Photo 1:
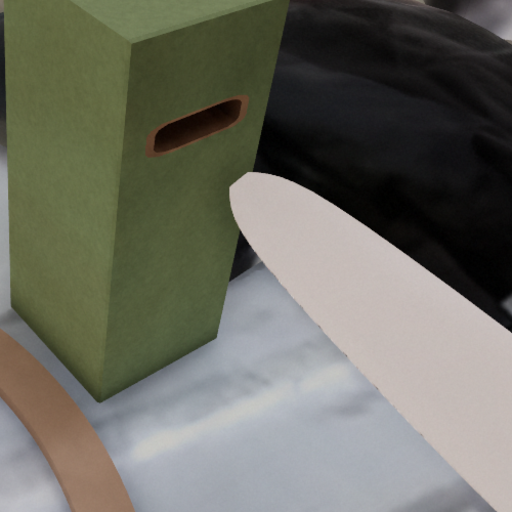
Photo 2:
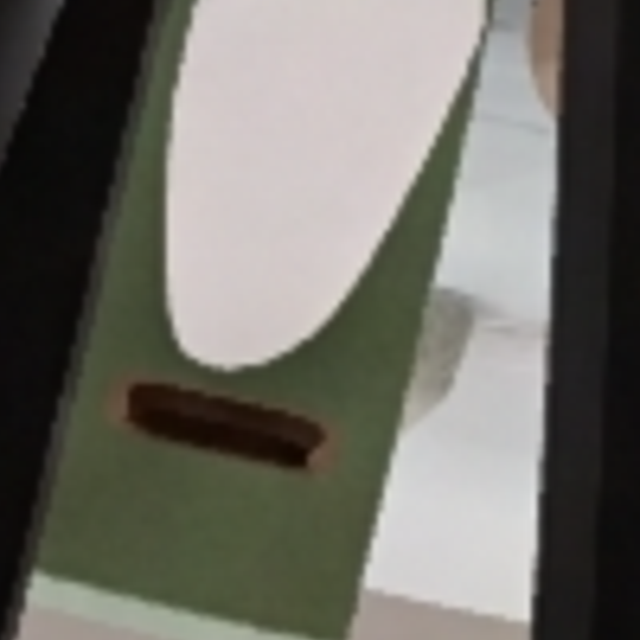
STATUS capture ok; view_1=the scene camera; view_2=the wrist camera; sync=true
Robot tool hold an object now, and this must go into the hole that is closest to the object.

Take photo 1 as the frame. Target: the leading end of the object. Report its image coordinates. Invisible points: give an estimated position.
(239, 180)
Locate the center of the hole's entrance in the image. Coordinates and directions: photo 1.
(198, 125)
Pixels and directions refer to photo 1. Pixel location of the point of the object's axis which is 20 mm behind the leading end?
(334, 265)
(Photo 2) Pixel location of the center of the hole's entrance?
(223, 424)
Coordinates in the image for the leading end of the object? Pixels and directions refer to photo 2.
(242, 360)
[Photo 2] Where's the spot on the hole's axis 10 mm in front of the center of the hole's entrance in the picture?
(231, 405)
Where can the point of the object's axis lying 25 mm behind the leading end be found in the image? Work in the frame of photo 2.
(270, 263)
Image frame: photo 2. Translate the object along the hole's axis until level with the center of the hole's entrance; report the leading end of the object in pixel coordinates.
(234, 382)
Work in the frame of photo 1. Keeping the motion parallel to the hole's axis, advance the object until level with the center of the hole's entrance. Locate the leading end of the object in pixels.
(195, 148)
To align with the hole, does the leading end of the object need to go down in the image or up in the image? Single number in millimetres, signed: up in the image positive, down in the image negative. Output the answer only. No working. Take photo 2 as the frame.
-4.2
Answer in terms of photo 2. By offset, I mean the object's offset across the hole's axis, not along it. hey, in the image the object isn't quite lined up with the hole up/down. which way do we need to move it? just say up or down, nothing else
down
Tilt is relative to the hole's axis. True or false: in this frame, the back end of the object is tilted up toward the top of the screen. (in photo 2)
True
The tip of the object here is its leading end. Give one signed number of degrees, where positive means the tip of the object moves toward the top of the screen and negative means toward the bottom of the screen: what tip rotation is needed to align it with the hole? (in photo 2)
7
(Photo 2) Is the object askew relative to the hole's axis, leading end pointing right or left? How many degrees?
1 degree left
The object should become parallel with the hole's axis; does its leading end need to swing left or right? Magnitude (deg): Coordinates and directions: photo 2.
1 degree right
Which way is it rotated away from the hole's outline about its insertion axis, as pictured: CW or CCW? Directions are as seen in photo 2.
CCW
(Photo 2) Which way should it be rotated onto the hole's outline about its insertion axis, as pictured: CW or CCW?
CW
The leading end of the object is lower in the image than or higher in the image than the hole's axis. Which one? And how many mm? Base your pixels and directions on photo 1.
3.1 mm lower
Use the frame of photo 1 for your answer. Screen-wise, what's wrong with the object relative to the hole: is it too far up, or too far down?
It's too far down on the screen.
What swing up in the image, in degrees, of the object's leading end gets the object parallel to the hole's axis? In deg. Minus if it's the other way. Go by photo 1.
-4
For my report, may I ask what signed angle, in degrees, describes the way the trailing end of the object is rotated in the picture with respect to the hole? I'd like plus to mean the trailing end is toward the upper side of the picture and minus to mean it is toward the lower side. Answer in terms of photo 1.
-4°
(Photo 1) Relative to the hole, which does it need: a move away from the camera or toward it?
toward
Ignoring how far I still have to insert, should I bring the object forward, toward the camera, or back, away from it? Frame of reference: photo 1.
I should bring it forward.
